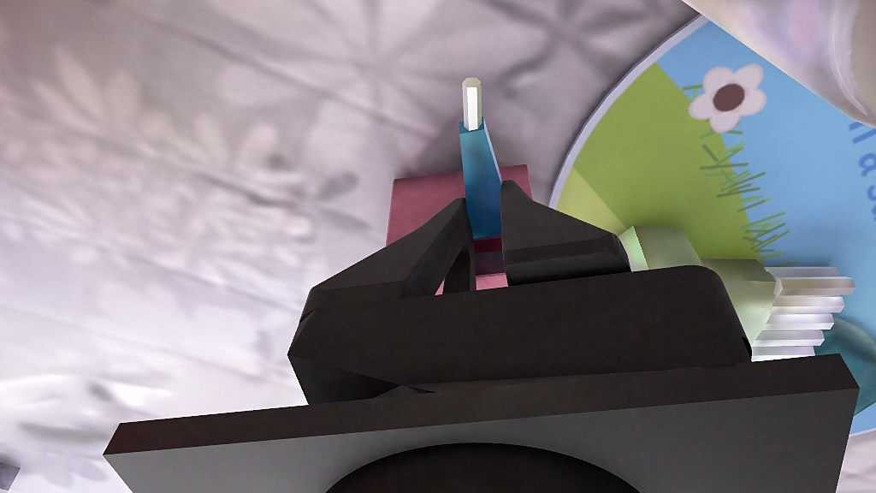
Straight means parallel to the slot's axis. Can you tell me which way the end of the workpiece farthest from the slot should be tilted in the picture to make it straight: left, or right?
Right
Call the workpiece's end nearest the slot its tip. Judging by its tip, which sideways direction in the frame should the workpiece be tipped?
Left
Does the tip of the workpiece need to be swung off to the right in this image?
No.
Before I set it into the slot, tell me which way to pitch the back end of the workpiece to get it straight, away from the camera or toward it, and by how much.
Away from the camera by 9.4°
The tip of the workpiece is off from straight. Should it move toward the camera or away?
toward
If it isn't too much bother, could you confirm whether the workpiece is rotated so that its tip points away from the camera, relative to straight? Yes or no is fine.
Yes
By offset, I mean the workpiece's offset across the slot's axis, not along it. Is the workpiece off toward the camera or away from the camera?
away from the camera
